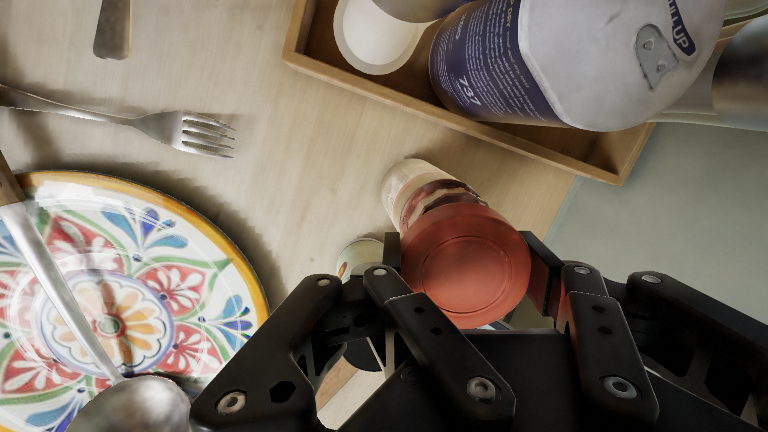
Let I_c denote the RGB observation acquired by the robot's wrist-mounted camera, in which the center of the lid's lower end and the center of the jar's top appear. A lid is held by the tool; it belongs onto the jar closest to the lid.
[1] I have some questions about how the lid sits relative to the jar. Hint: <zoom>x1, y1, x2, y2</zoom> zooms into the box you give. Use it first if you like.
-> <zoom>300, 80, 550, 330</zoom>
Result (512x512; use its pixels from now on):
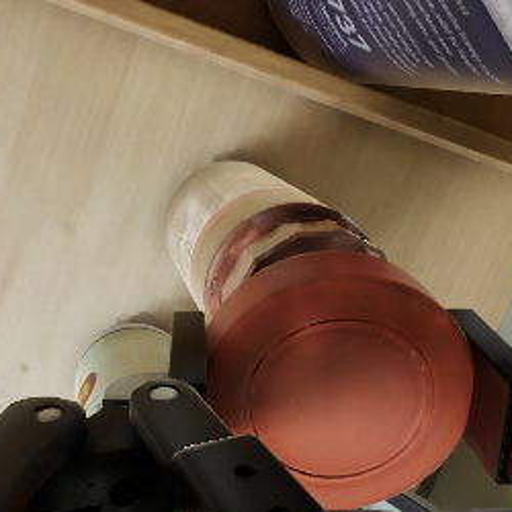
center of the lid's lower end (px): [323, 367]
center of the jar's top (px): [317, 317]
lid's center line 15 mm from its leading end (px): [338, 405]
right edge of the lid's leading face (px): [449, 369]
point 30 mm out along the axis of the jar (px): [360, 363]
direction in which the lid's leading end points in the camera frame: [0.00, -0.38, 0.92]
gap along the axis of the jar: 35 mm
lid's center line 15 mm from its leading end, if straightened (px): [349, 399]
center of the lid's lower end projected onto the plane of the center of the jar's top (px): [278, 311]

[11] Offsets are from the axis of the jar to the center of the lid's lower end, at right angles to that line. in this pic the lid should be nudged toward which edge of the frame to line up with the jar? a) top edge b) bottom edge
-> b

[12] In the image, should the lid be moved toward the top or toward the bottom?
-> Bottom

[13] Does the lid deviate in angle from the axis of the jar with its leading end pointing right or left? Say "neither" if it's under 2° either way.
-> right

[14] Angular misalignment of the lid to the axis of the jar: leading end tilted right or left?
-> right

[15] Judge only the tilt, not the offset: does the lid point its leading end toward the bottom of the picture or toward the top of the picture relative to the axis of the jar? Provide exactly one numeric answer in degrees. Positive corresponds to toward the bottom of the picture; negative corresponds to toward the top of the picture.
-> -5

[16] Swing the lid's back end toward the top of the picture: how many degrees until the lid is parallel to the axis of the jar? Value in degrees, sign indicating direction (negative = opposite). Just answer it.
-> 5
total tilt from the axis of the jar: 9°
